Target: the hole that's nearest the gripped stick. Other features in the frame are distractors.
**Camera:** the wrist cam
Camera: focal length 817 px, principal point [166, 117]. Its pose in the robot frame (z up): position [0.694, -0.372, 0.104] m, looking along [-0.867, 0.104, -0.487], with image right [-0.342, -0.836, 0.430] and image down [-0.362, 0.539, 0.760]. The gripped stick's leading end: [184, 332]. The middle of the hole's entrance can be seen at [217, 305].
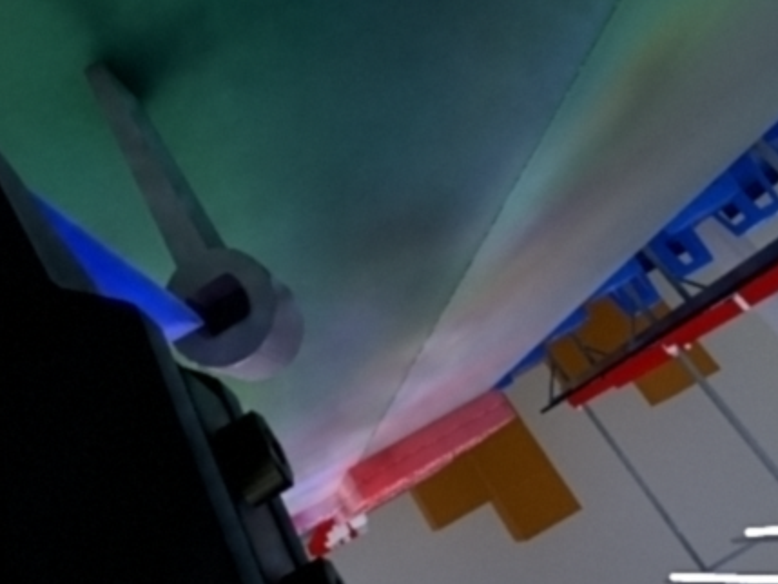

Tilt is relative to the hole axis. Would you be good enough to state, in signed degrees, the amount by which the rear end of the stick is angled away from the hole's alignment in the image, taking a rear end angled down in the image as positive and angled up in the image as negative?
-4°
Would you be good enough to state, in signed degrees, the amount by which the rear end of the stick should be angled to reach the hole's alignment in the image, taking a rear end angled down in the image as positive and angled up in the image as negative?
+4°
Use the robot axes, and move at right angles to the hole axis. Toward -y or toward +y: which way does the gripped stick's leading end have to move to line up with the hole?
-y
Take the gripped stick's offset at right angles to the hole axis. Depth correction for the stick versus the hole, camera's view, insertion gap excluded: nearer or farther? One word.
nearer
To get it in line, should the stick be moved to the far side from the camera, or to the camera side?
To the camera side, 3 mm.
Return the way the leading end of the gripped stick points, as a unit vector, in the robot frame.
[-1.00, 0.04, 0.05]
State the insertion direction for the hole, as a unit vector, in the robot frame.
[-1.00, 0.00, 0.00]
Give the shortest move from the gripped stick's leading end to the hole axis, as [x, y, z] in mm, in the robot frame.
[0.0, -7.2, -1.8]
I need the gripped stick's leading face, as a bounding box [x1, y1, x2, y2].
[164, 318, 206, 346]
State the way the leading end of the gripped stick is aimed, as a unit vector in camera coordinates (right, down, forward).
[0.33, 0.42, 0.85]
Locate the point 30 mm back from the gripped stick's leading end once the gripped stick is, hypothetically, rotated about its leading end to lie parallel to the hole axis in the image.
[120, 306]
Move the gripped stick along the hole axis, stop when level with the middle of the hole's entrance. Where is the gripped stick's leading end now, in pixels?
[189, 334]
